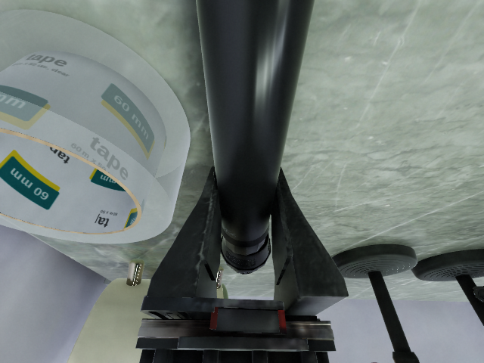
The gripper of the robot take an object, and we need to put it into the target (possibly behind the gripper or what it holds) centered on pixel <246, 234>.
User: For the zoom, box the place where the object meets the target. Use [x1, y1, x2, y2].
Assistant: [130, 80, 320, 270]
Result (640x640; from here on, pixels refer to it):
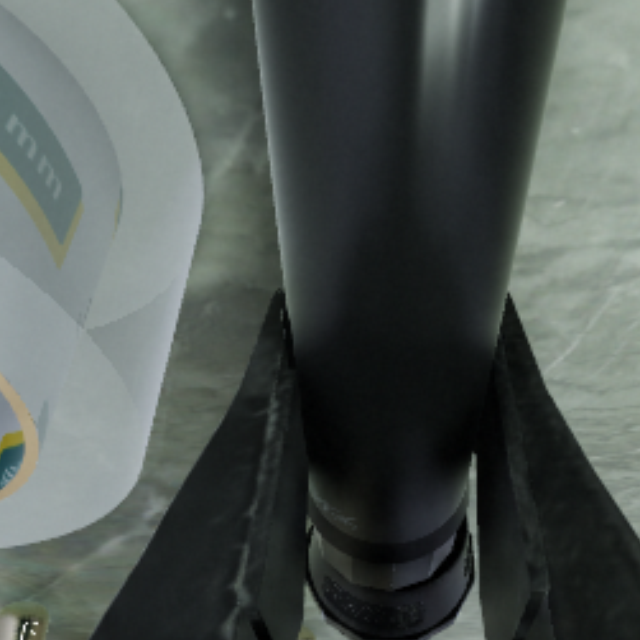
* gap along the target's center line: 4.2 mm

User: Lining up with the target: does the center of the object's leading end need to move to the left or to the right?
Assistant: right

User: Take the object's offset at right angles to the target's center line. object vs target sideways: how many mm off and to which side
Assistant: 2.0 mm, left
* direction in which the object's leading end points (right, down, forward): [-0.01, 0.62, 0.78]
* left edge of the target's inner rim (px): (318, 513)
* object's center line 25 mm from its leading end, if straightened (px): (387, 471)

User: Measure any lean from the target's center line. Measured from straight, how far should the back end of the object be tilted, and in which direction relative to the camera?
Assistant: 1.9°, away from the camera
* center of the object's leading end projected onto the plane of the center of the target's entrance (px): (384, 527)
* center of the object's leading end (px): (384, 520)

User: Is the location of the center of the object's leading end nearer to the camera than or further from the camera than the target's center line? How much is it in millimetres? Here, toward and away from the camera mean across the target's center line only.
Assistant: 2.4 mm nearer
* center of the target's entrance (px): (392, 519)
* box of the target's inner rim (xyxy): [318, 455, 466, 592]
